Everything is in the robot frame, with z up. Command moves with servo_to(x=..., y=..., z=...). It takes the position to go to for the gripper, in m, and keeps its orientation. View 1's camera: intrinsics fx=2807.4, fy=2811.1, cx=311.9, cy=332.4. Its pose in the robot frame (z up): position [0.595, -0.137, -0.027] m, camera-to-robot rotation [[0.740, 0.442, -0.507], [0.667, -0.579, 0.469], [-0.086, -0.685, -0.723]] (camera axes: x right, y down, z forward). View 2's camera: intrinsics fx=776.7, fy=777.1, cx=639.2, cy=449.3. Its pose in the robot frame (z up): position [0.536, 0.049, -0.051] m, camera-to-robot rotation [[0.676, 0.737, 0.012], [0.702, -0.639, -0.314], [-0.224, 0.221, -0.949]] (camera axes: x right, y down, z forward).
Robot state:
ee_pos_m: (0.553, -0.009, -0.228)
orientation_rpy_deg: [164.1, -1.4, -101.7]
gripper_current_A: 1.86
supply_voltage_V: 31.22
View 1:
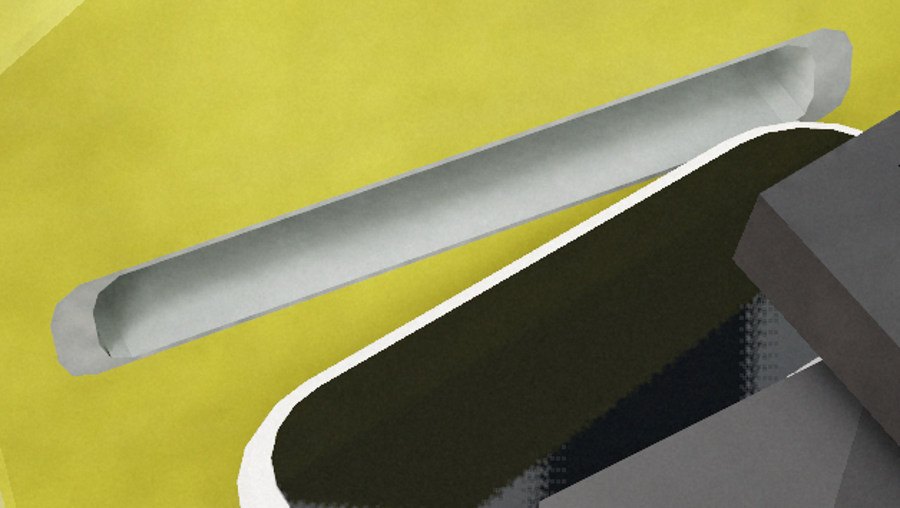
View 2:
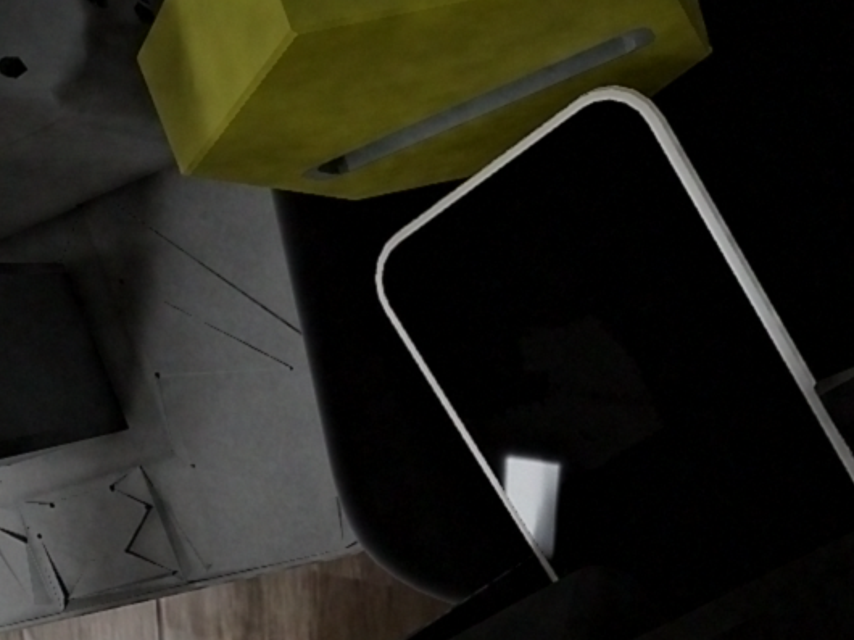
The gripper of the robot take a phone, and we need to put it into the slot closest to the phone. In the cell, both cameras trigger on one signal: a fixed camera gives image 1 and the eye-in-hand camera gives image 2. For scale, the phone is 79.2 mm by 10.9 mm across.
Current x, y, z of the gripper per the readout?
(0.553, -0.009, -0.228)

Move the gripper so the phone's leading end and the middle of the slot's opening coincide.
servo_to(x=0.541, y=-0.003, z=-0.228)

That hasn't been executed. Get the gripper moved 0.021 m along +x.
servo_to(x=0.574, y=-0.009, z=-0.228)
